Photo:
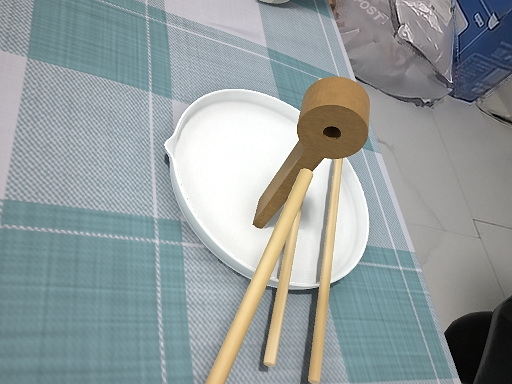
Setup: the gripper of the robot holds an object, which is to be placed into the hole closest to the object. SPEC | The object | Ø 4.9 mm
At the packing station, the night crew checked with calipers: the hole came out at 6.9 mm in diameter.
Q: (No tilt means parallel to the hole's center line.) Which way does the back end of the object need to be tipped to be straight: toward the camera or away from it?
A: The back end needs to be tipped toward the camera.
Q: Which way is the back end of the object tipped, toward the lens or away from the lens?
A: Away from the lens
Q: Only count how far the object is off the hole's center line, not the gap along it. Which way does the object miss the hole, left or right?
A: left
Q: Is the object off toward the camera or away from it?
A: toward
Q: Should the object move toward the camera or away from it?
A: away
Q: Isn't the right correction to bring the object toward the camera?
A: No
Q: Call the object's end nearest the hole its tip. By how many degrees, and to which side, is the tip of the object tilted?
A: 11.7° to the right
